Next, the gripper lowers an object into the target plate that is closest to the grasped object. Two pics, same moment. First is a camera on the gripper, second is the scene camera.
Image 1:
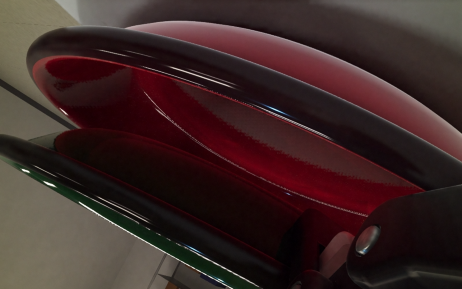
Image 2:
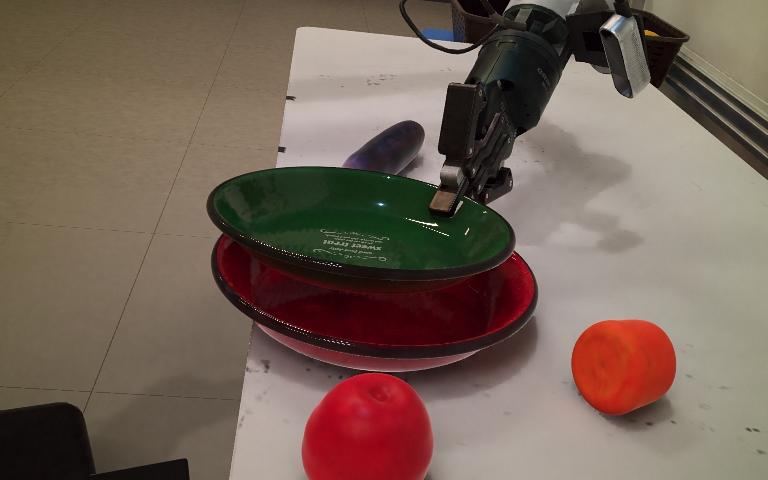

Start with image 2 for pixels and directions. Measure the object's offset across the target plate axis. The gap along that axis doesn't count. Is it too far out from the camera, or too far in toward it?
Too far in toward the camera, 6.1 mm.
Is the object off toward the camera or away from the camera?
toward the camera
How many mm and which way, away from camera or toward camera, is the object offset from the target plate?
6.1 mm toward the camera.
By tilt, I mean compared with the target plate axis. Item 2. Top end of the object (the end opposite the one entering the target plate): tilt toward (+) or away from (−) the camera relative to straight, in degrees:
-5°
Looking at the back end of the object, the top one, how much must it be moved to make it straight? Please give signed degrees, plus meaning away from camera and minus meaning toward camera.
-5°
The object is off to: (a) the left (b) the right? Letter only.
a
